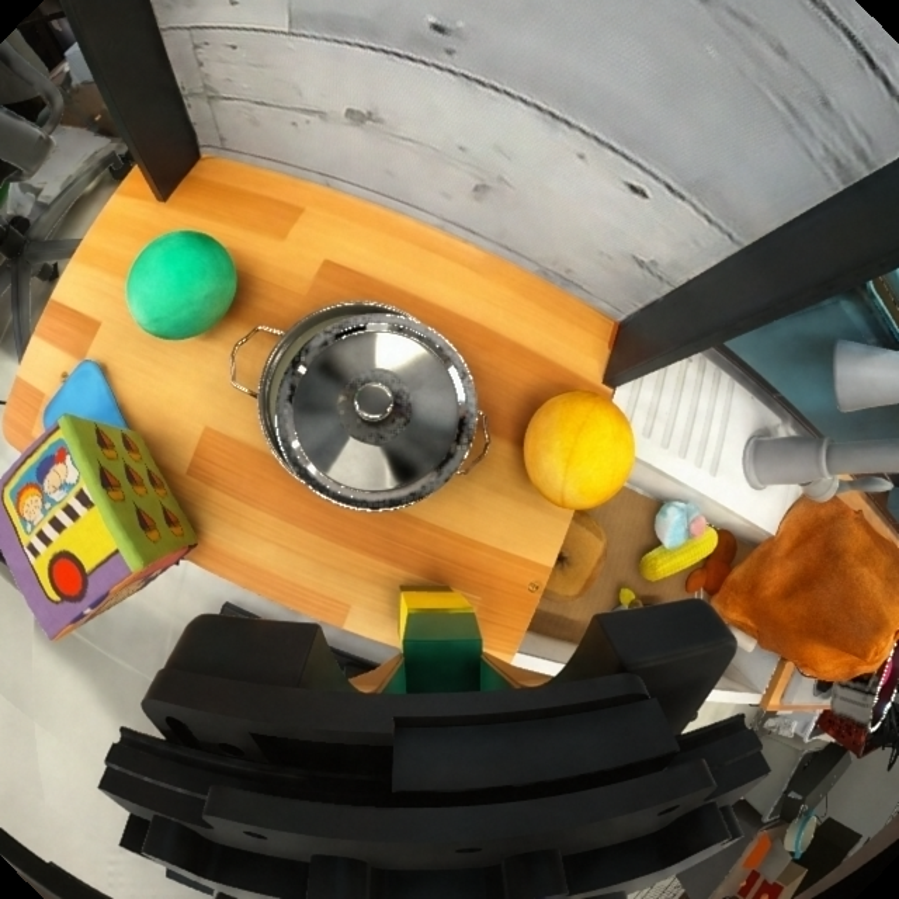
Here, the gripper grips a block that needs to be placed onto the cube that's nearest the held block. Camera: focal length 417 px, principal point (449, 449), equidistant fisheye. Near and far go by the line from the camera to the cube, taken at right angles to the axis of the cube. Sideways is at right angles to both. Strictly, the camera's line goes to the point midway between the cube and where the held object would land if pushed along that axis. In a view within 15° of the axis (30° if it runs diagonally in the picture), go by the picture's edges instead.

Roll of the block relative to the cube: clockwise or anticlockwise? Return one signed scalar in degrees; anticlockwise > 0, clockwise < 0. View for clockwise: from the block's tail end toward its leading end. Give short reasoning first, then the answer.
Across its leading end, its midline runs from (407, 642) to (475, 641)
Matched to the cube, that would run from (407, 640) to (474, 643)
So it's rolled about 3° anticlockwise
Final answer: +3
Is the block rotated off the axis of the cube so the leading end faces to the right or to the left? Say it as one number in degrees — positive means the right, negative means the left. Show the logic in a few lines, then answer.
Leading end at (441, 642)
20 mm back along its center line: (442, 663)
If it were straight, that would be at (450, 661)
The difference has a component of 8.4 px to the left
At about 2.58 px/mm, that's 8.4 / 2.58 = 3.3 mm
Its tail end leans asin(3.3 / 20) = 9° that way, so its leading end points to the right
Final answer: +9
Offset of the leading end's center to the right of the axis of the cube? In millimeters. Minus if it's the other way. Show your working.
Leading end at (441, 642), cube at (439, 639)
Gap along the axis ≈ 4.3 mm
Pushed straight on, it lands at (439, 639)
Its miss has a component of 0.2 px to the right
Scale that way ≈ 2.26 px/mm
Offset = 0.2 / 2.26 = 0.1 mm
Final answer: +0.1
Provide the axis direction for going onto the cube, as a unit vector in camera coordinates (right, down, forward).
[-0.19, 0.07, 0.98]
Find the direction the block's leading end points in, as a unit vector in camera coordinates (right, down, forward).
[-0.04, 0.02, 1.00]
